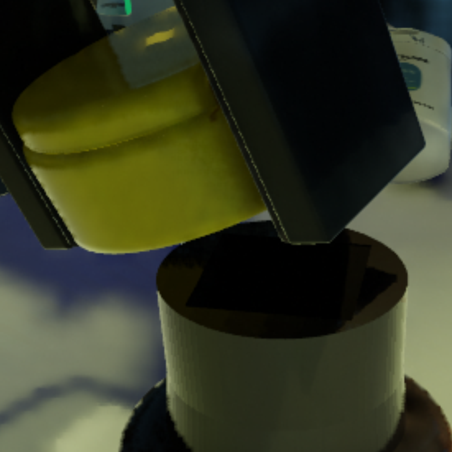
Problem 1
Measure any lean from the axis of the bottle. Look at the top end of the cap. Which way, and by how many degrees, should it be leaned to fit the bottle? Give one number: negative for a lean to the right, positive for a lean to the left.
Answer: -19°

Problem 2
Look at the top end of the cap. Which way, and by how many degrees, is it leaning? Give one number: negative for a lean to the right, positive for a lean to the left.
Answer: +19°

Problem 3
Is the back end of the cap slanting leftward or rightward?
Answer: It slants leftward.

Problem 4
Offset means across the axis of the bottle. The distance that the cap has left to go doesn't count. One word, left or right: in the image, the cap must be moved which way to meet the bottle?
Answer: right

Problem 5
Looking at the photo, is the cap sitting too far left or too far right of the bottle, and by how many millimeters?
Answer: Too far left, 7.3 mm

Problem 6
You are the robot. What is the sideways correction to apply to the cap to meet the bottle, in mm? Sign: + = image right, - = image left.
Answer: +7.3 mm

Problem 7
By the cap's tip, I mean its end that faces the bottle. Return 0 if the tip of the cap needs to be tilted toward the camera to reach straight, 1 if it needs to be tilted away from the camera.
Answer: 1

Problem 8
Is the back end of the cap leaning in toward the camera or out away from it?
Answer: away

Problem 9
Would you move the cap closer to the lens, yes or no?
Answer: Yes

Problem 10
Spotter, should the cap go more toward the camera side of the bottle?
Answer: Yes

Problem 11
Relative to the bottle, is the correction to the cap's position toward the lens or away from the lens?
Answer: Toward the lens
